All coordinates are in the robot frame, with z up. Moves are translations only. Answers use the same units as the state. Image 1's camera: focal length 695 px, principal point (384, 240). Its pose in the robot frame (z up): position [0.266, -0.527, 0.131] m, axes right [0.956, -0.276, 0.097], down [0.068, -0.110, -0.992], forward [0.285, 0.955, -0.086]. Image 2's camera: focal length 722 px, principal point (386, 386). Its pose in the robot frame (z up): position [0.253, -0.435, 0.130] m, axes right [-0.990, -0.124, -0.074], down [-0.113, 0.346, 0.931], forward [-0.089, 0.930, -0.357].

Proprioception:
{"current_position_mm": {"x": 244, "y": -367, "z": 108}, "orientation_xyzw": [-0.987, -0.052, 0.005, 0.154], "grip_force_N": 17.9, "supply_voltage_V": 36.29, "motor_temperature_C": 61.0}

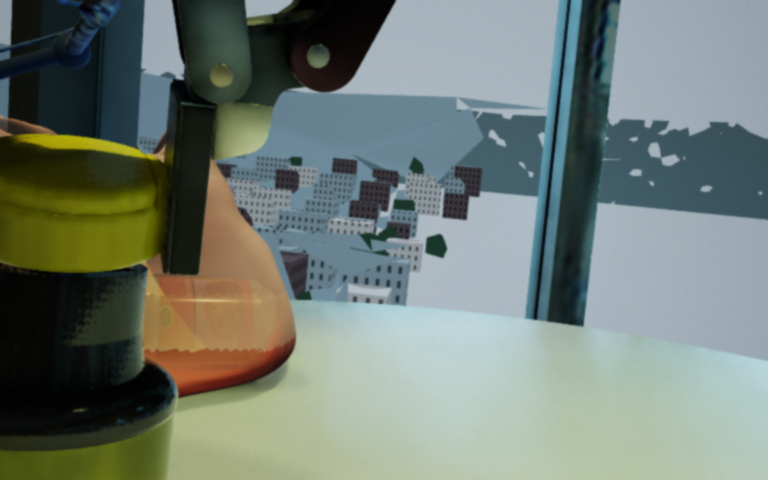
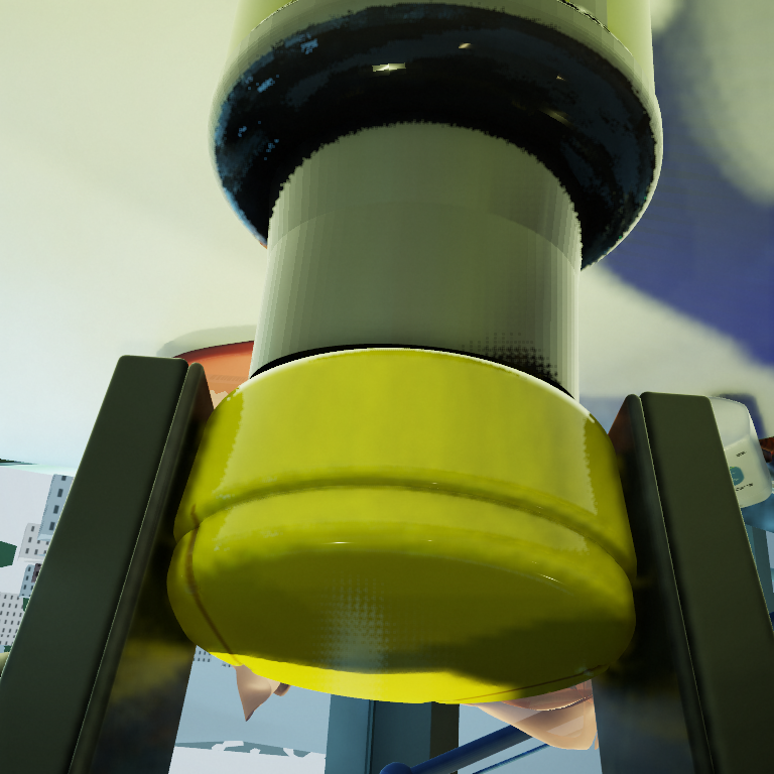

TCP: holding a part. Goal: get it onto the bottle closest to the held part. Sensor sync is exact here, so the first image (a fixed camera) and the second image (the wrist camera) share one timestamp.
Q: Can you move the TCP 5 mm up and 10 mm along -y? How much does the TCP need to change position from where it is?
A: {"x": 0, "y": -10, "z": 5}
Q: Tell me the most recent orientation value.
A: [-0.987, -0.052, 0.005, 0.154]
